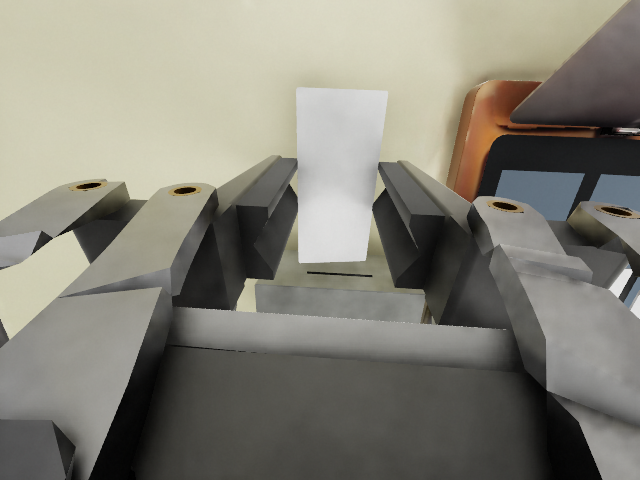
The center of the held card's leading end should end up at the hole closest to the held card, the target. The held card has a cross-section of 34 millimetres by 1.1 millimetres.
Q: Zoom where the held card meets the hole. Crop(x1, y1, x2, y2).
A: crop(180, 90, 460, 370)
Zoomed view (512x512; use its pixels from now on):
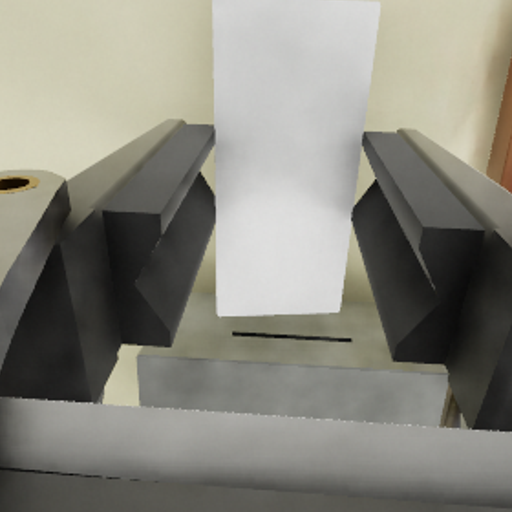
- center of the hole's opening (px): (291, 337)
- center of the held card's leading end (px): (278, 313)
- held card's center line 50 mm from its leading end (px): (290, 125)
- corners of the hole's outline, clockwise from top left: (232, 331), (351, 338), (352, 342), (231, 335)
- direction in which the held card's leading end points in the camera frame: [-0.03, 0.88, 0.46]
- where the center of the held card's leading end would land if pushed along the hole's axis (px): (277, 345)
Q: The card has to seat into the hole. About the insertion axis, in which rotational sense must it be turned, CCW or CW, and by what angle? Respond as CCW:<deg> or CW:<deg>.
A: CW:10
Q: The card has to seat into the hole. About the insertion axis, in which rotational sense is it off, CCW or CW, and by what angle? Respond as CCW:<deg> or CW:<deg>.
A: CCW:10
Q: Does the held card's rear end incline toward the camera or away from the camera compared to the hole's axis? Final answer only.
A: toward
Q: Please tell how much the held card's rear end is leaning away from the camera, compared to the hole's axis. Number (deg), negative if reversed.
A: -7
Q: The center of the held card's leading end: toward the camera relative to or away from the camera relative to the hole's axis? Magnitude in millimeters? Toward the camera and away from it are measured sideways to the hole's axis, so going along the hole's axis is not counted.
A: toward, 5.7 mm
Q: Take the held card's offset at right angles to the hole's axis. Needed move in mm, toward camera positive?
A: -5.7 mm
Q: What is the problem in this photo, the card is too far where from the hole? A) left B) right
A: A
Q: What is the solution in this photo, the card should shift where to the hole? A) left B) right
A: B
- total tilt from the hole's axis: 7°
